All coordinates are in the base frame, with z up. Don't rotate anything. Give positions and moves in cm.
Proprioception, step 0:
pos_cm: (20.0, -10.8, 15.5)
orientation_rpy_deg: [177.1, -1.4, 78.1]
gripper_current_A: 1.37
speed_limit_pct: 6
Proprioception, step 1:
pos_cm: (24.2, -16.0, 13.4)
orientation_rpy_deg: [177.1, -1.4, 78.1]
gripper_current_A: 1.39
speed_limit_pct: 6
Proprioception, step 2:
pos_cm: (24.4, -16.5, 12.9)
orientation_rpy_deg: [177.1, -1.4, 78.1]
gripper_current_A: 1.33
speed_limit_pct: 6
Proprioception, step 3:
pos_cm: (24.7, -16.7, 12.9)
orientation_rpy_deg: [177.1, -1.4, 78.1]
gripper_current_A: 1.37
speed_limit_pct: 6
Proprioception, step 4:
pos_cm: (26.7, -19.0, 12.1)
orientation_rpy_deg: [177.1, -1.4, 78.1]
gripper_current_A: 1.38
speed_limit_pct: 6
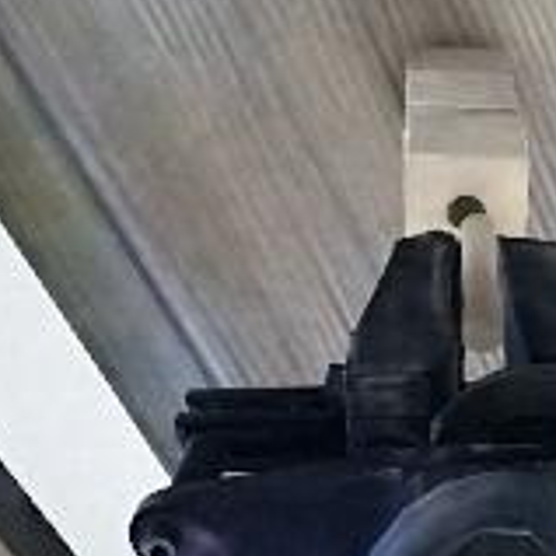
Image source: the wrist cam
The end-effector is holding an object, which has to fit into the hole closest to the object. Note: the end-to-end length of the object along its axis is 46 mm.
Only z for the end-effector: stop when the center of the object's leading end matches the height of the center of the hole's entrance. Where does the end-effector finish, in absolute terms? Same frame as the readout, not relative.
(26.7, -19.0, 11.7)

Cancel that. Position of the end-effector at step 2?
(24.4, -16.5, 12.9)

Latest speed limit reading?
6%
